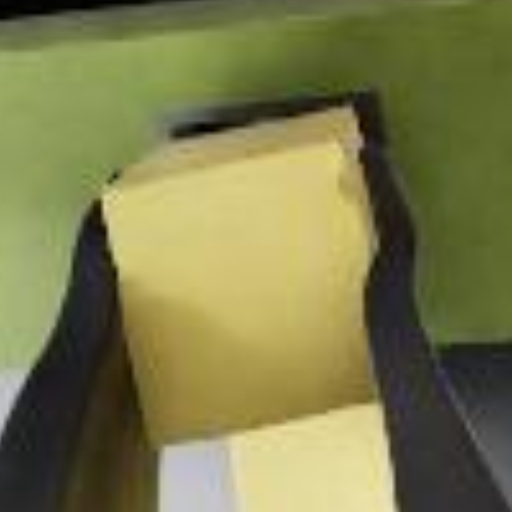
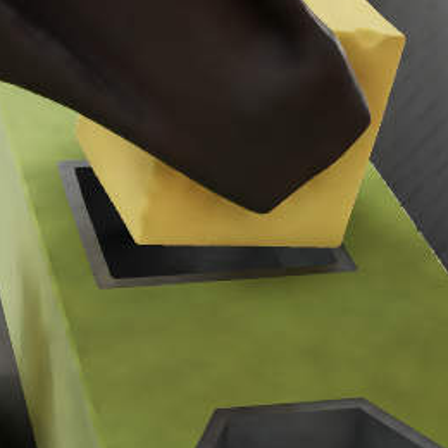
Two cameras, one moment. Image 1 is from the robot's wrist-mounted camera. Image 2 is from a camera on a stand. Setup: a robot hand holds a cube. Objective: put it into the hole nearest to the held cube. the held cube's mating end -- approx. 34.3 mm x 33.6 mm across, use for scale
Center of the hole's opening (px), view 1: (281, 213)
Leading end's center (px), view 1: (280, 221)
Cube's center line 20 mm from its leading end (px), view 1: (264, 259)
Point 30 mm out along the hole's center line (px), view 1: (258, 302)
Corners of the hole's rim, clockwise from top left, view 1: (170, 125), (371, 105), (395, 301), (196, 315)
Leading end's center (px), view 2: (203, 191)
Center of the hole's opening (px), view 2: (200, 214)
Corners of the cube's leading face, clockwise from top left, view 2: (70, 134), (262, 145), (343, 251), (134, 245)
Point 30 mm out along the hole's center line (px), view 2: (215, 31)
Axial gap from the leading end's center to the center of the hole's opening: 4 mm
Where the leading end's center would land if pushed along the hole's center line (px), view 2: (201, 215)
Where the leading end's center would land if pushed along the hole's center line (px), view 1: (282, 211)
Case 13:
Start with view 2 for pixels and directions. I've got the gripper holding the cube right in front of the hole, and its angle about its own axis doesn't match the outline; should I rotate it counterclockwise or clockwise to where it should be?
Rotate it 6° clockwise.
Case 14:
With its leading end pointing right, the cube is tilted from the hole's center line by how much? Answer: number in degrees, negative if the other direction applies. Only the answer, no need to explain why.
-8
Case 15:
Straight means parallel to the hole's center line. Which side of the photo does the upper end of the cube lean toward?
The right.
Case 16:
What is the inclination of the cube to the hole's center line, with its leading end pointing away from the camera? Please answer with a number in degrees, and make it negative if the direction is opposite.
-2
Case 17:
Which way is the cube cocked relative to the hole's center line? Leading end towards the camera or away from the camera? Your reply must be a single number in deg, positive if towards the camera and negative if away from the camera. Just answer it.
2
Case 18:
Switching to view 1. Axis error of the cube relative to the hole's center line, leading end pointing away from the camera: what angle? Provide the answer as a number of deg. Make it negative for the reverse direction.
8
